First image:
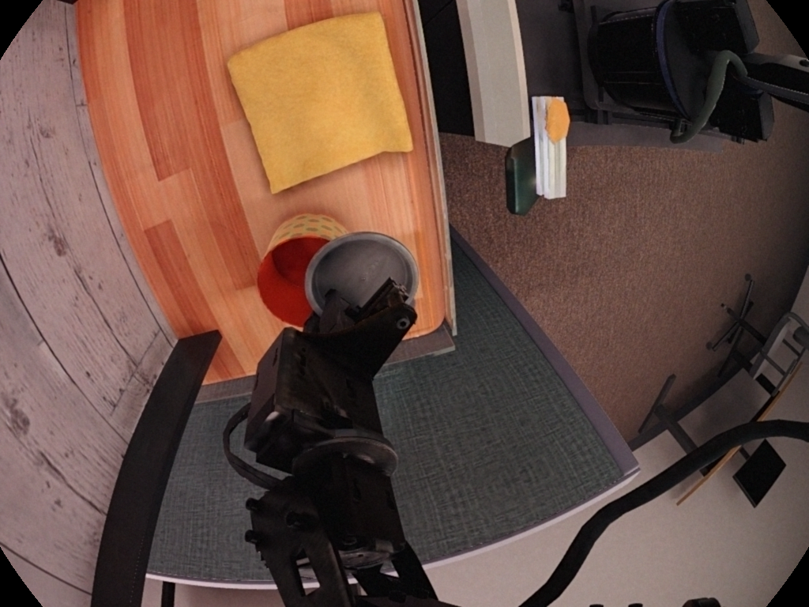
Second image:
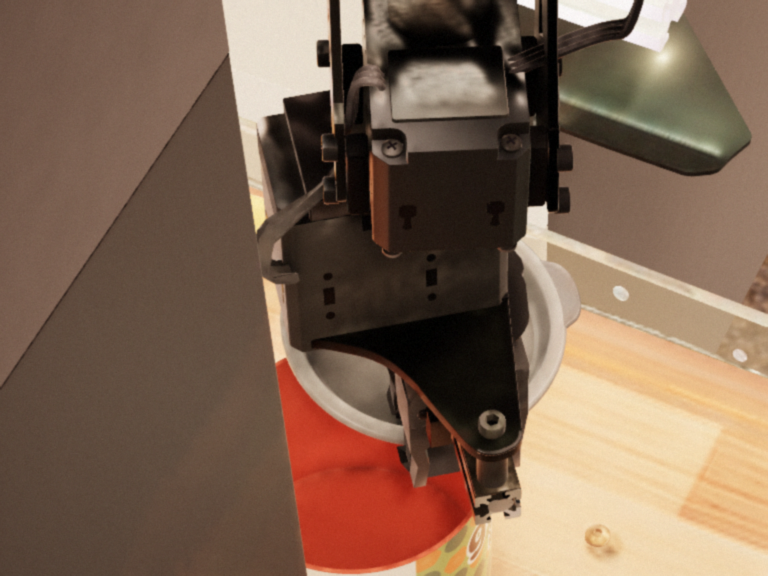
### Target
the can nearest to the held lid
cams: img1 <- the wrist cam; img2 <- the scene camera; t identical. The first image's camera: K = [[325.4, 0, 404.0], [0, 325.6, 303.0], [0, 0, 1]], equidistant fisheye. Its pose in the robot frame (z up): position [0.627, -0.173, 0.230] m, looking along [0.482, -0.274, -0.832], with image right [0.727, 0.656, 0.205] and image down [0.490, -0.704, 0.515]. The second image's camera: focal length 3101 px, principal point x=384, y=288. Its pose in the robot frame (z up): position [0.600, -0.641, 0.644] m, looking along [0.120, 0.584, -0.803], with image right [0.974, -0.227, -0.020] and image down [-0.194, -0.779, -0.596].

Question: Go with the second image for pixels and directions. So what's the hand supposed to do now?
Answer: Tilt the held lid's back end 4° left and 3° to the far side, pivoting on its leading end. Shift the held lid 16.7 mm left and 28.1 mm to the near side. Then slide it straight in.
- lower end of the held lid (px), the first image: x=361, y=279
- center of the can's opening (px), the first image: x=308, y=285
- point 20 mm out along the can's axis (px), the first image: x=306, y=302
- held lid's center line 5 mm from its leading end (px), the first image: x=362, y=284
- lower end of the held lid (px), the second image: x=421, y=335
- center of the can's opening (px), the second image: x=353, y=454
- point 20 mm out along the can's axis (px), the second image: x=350, y=404
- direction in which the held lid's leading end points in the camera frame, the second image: [-0.06, 0.56, 0.83]
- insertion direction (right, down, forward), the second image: [0.02, 0.60, 0.80]
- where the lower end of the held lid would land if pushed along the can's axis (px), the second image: x=422, y=351
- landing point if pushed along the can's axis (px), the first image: x=360, y=275
